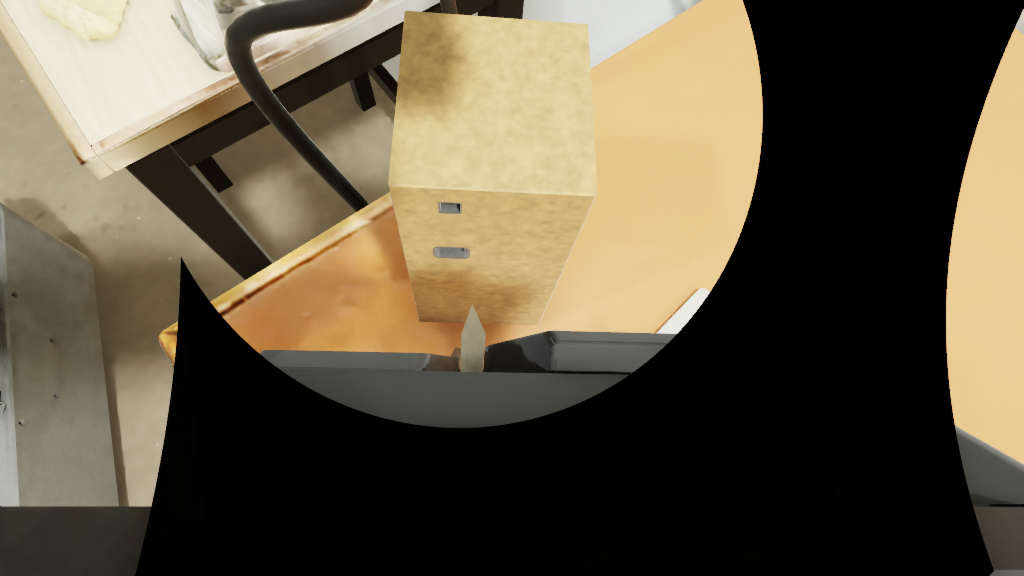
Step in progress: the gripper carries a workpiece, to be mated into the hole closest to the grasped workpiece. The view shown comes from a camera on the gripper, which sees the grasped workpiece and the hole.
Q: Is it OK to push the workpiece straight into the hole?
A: No. Roll the workpiece 3° clockwise, as seen from its rear end. Move the workpiece 5.9 mm left and 3.0 mm to the near side. Then slide it straight in.

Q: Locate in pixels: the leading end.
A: (472, 303)

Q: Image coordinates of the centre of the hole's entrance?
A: (451, 252)

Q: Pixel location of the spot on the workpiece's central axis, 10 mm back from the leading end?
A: (471, 341)

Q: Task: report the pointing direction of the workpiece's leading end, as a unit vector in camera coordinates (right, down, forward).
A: [0.00, -0.94, 0.35]

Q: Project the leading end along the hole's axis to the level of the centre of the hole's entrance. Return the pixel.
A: (474, 258)

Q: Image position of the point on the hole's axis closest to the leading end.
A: (449, 299)
